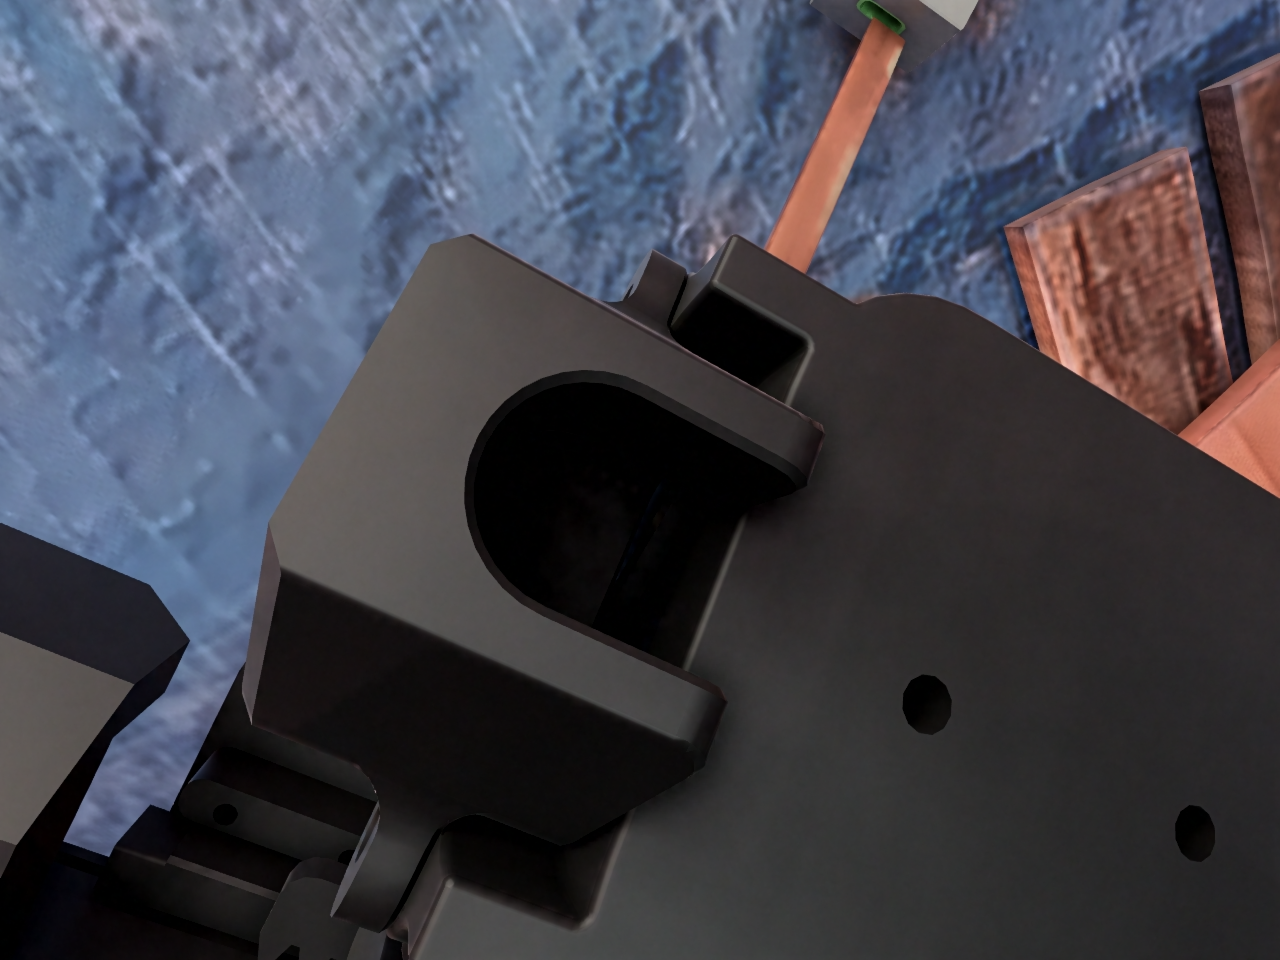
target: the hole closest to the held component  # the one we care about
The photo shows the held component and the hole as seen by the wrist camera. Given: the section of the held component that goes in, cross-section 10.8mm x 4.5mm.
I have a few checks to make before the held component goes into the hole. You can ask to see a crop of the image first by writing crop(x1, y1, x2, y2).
crop(740, 0, 980, 240)
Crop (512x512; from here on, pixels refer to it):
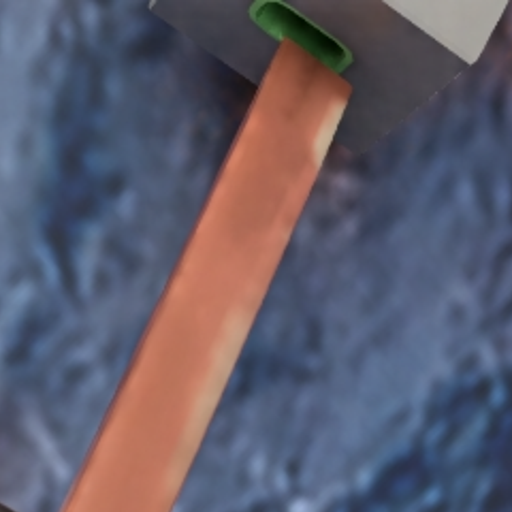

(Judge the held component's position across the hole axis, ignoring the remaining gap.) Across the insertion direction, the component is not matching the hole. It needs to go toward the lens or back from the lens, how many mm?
Back from the lens, 1 mm.

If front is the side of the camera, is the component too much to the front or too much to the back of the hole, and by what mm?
Too much to the front, 1 mm.

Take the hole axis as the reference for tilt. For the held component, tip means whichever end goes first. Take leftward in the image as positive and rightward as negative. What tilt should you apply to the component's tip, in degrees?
-2°

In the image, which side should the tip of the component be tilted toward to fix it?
Right

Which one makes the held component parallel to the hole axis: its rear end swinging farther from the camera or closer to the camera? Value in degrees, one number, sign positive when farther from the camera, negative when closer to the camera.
14

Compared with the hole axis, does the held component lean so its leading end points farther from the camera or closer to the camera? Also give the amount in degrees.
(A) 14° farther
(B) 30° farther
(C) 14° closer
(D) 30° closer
A

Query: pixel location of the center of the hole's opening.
(300, 35)

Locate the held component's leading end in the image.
(318, 63)

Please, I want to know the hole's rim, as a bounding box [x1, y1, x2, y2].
[256, 1, 344, 69]

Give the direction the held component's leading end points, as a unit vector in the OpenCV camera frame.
[0.42, -0.88, 0.22]

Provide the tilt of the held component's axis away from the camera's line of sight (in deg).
43°

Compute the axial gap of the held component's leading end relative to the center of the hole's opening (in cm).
0.2 cm

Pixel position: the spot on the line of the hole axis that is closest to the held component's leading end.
(290, 53)

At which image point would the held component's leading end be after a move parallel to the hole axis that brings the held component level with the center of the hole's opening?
(327, 45)
